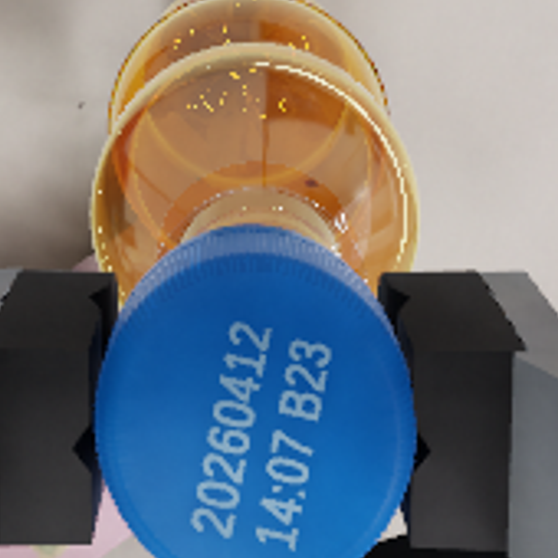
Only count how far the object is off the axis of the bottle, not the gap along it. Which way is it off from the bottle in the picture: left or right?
Left
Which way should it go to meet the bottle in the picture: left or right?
Right
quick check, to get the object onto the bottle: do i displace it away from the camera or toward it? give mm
away from the camera, 11.4 mm
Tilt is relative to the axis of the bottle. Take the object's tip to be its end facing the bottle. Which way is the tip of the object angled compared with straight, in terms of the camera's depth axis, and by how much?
Away from the camera, 13.0°
